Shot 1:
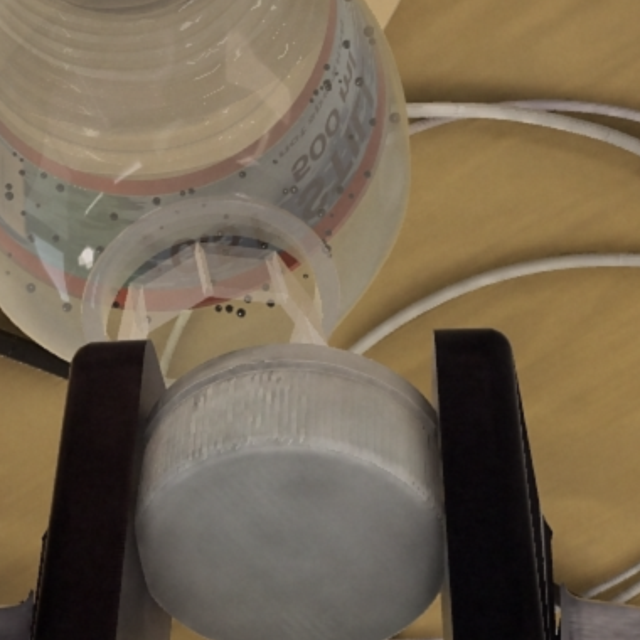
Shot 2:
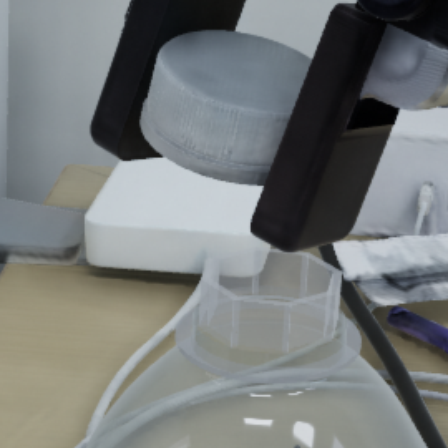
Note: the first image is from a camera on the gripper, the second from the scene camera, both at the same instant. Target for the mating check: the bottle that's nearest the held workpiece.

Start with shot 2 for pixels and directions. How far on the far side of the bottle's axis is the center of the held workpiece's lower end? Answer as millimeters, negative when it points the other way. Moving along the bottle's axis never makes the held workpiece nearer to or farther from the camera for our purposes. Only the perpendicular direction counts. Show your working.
Shot 2: leading end at (232, 138), bottle at (272, 275)
Shot 1: leading end at (293, 464), bottle at (224, 369)
Let g be the gap along the axis, d the offset away from shot 2's camera, and s the offset to the right in shot 2
s ≈ -7.5 mm
In shot 2 it looks 20.7 mm out along the axis: 0.91 g + 0.41 d + 0.01 s = 20.7
In shot 1 it looks 4.3 mm across the axis (right is positive): 0.51 d - 0.86 s = 4.3
Solving: g = 24.7 mm, d = -4.2 mm
Answer: -4.2
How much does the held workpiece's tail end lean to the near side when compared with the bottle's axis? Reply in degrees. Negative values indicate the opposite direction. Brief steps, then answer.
If it were straight, the held workpiece would be seen about 71° from end-on
It's seen about 63° from end-on
Its tail end leans 71 - 63 = 8° to the near side, so its leading end points to the far side
Answer: 8
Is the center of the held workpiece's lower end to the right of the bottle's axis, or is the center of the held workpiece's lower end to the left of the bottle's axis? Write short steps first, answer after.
Leading end at (232, 138), bottle at (272, 275)
Gap along the axis ≈ 24.7 mm
Pushed straight on, it lands at (225, 284)
Its miss has a component of 46.8 px left
Scale that way ≈ 6.23 px/mm
Offset = 46.8 / 6.23 = 7.5 mm
Answer: Left
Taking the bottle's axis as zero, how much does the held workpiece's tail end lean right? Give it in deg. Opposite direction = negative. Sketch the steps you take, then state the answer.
Leading end at (232, 138)
10 mm back along its center line: (245, 80)
If it were straight, that would be at (235, 76)
The difference has a component of 10.2 px right
At about 6.62 px/mm, that's 10.2 / 6.62 = 1.5 mm
Its tail end leans asin(1.5 / 10) = 9° that way, so its leading end points left
Answer: 9
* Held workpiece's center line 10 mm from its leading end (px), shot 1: (289, 543)
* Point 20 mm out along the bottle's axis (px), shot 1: (252, 495)
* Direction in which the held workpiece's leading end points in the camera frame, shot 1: [0.10, -0.63, 0.77]
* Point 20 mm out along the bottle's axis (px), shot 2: (279, 159)
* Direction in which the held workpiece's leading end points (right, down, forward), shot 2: [-0.24, 0.86, 0.45]
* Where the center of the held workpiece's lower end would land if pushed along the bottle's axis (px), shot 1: (251, 307)
